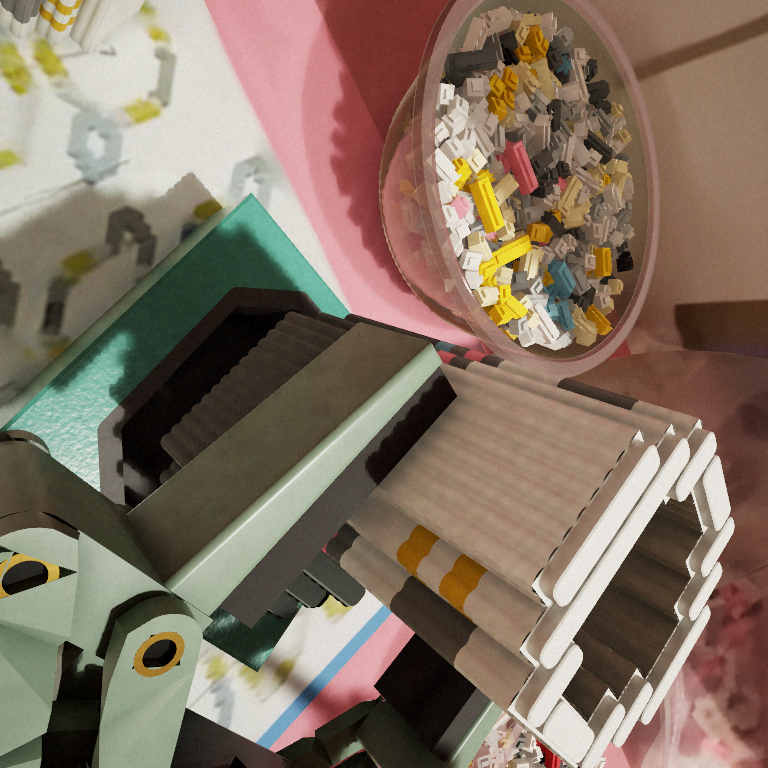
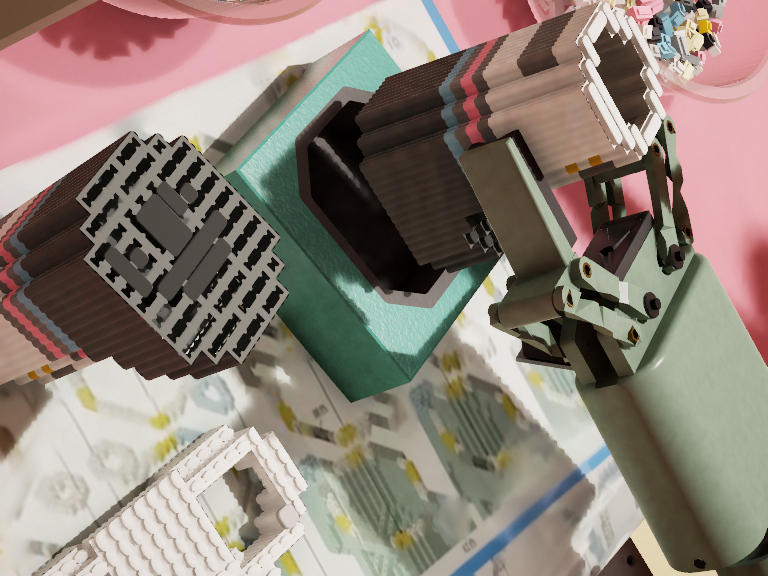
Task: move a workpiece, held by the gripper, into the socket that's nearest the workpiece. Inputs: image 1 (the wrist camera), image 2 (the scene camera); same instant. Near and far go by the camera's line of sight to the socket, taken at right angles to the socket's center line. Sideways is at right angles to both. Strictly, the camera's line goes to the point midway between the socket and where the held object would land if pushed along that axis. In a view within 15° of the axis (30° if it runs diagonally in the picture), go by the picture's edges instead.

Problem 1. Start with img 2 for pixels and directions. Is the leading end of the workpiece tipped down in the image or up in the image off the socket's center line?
up
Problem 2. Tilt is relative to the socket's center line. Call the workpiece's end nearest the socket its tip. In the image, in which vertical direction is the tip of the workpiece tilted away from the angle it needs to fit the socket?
Up
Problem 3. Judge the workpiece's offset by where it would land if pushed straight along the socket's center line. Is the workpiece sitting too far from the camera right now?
Yes
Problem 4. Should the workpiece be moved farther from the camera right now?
No
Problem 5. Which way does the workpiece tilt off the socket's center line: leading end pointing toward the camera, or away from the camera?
toward
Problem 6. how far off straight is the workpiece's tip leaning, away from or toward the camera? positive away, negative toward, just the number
-11°
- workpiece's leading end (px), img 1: (296, 443)
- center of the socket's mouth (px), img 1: (258, 433)
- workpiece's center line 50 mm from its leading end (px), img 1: (400, 514)
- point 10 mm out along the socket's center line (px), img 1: (272, 437)
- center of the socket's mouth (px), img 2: (387, 197)
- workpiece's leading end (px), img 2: (418, 175)
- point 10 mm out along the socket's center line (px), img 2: (403, 189)
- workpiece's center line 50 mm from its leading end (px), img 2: (519, 141)
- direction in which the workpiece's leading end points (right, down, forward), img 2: [-0.78, 0.23, 0.58]
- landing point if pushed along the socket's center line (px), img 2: (389, 189)
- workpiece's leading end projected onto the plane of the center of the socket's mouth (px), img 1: (268, 436)
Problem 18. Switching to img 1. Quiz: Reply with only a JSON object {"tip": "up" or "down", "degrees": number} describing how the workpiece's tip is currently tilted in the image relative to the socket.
{"tip": "up", "degrees": 12}
